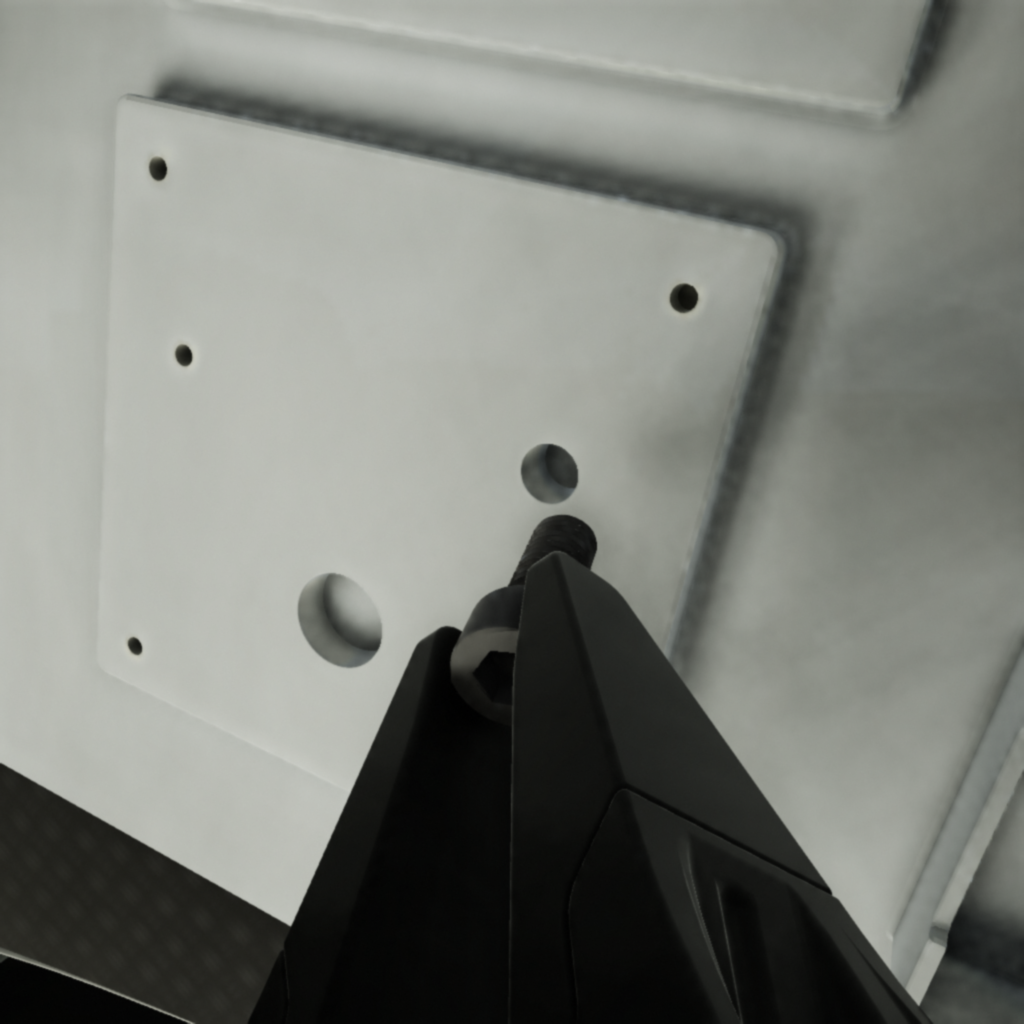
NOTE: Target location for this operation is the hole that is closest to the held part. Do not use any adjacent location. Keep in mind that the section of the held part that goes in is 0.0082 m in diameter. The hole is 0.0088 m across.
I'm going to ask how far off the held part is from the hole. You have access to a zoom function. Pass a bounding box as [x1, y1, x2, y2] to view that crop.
[460, 330, 790, 660]
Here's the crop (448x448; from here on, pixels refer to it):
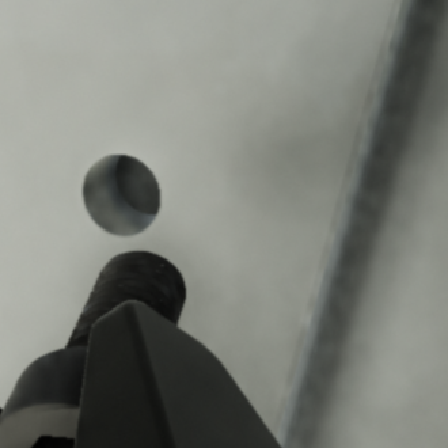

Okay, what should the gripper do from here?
Swing the held part's back end 9° to the left and 13° toward the top of the picture, pivoting on its leading end. Shift the held part 9.7 mm to the left and 3.7 mm toward the top of the picture. Then push it straight in.
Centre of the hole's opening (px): (120, 195)
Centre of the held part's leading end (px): (142, 286)
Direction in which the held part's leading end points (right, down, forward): [0.25, -0.47, 0.84]
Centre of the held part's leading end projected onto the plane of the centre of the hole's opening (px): (205, 238)
